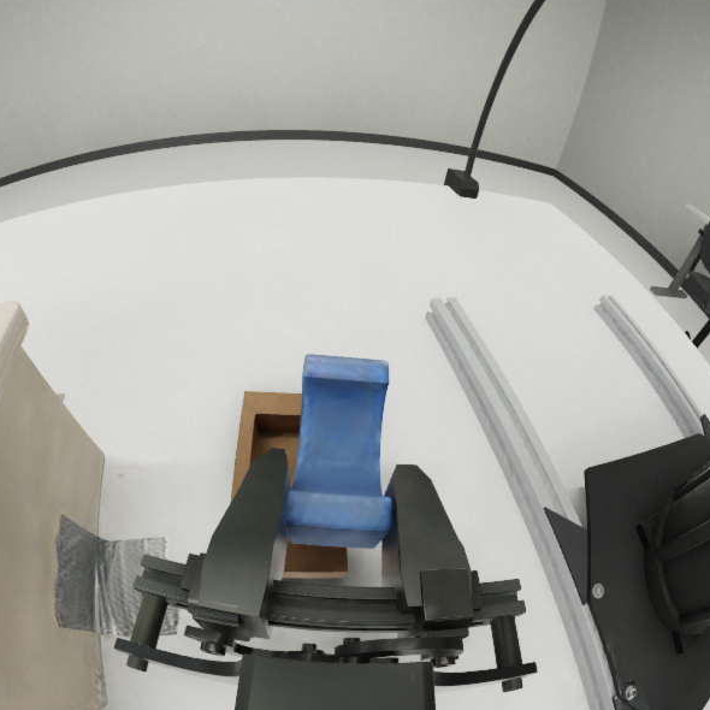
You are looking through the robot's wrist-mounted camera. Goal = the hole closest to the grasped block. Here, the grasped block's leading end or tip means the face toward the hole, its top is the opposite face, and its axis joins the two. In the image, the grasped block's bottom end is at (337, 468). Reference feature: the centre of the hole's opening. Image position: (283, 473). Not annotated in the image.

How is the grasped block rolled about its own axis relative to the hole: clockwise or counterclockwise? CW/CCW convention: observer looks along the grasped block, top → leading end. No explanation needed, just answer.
clockwise
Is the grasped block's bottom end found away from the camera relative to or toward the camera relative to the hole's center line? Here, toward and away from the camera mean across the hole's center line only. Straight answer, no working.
toward
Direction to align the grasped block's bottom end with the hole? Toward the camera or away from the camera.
away
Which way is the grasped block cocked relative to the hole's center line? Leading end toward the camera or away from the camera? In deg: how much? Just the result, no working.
3° away
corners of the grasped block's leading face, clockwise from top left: (305, 397), (376, 403), (375, 549), (288, 543)
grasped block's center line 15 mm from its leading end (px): (340, 451)
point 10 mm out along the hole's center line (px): (283, 463)
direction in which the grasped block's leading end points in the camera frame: [-0.07, 0.63, 0.78]
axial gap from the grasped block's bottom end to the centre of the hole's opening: 25 mm
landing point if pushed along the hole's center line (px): (331, 491)
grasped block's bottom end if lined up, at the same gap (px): (281, 447)
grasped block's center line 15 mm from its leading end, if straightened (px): (341, 450)
